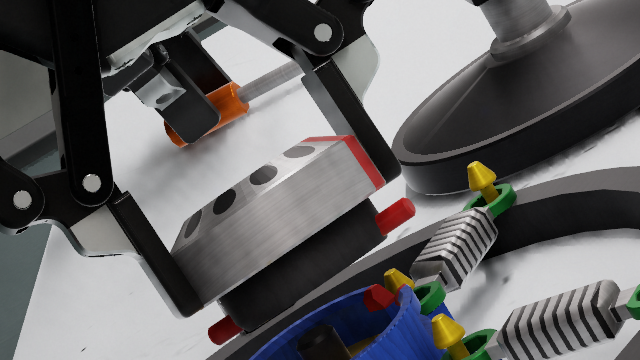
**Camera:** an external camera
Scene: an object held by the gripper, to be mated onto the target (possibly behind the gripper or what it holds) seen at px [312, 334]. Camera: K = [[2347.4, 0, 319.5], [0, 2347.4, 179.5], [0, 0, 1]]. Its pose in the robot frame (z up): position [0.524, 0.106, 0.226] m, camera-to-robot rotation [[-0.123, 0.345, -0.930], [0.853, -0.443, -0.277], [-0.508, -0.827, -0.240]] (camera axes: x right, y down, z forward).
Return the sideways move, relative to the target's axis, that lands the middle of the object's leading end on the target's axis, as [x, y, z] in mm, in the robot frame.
[2.6, -8.3, 0.0]
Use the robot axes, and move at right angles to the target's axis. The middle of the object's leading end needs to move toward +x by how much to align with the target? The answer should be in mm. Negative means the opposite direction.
2.6
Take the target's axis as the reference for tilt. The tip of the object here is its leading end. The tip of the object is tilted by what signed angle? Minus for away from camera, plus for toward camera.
+15°
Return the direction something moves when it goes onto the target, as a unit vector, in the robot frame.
[0.00, 0.00, -1.00]
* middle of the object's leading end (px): x=318, y=284
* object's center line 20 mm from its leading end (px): x=277, y=224
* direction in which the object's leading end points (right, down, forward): [0.56, 0.83, -0.01]
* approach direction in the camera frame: [0.51, 0.83, 0.24]
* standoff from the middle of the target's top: 11.2 mm
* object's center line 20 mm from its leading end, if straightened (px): x=281, y=225
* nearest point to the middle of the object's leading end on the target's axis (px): x=291, y=301
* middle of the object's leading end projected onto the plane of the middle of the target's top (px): x=339, y=317
